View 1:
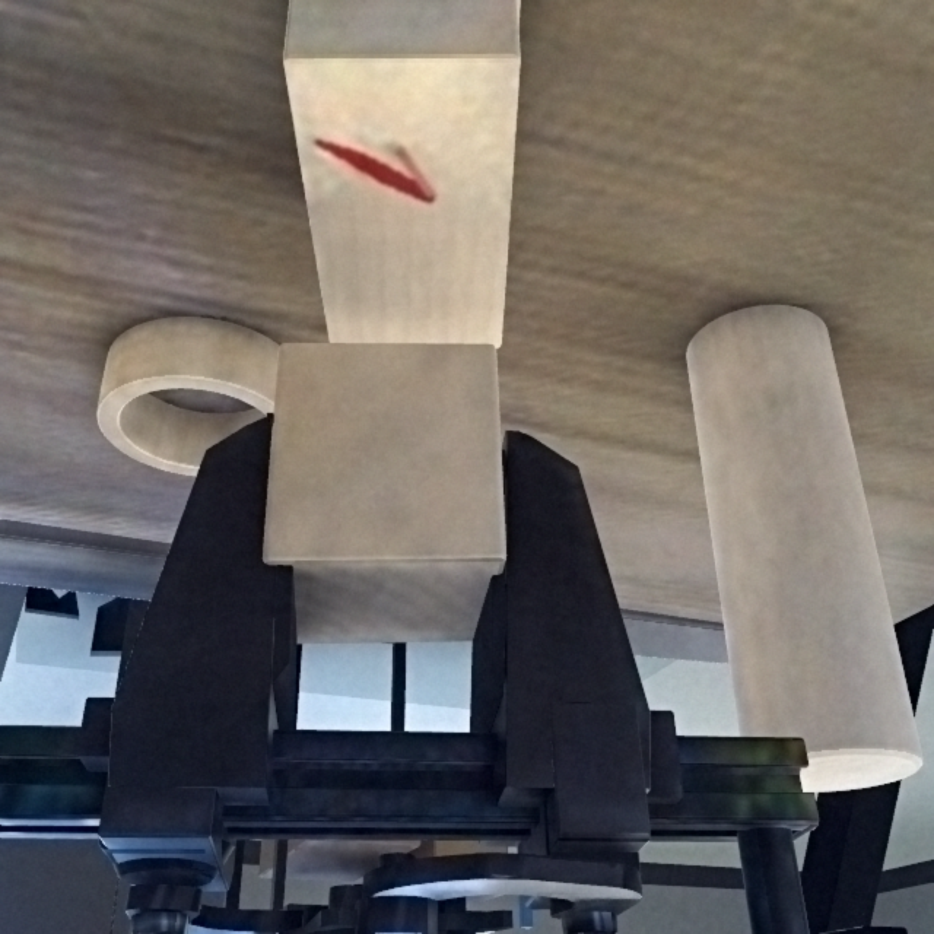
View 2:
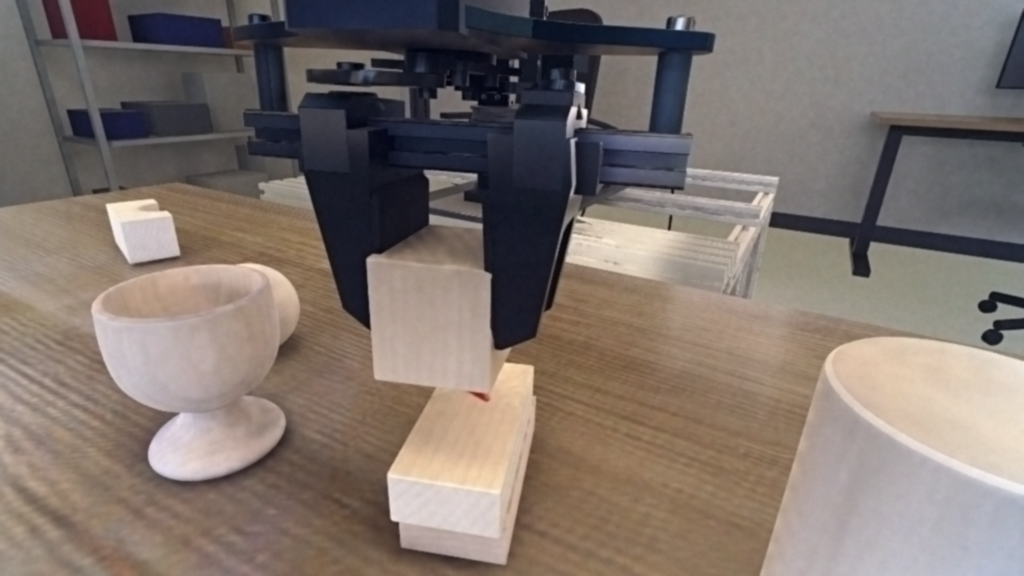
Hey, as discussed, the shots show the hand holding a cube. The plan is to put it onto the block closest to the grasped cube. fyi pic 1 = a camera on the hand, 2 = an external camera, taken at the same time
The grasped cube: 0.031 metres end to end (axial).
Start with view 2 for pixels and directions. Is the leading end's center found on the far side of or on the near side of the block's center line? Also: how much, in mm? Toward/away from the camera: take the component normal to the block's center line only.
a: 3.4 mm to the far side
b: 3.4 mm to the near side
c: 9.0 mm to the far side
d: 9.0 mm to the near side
d
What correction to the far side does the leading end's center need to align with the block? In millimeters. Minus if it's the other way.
9.0
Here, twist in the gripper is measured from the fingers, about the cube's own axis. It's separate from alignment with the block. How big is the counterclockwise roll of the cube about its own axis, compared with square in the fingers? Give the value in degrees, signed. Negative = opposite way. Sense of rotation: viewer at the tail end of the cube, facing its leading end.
3
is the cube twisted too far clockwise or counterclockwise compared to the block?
clockwise
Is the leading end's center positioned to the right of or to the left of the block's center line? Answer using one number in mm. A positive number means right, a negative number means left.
-5.8
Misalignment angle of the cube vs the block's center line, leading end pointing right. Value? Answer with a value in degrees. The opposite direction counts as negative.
0
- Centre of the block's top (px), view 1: (410, 228)
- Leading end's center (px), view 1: (387, 401)
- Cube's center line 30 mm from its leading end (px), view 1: (380, 598)
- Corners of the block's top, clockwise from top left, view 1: (279, 56), (524, 57), (502, 350), (329, 350)
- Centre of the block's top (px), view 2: (472, 410)
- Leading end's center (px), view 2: (450, 357)
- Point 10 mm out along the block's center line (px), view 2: (472, 381)
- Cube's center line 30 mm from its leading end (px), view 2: (448, 247)
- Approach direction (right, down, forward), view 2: [-0.03, 0.93, 0.38]
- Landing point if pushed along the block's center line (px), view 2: (452, 430)
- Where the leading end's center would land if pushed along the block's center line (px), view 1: (391, 274)
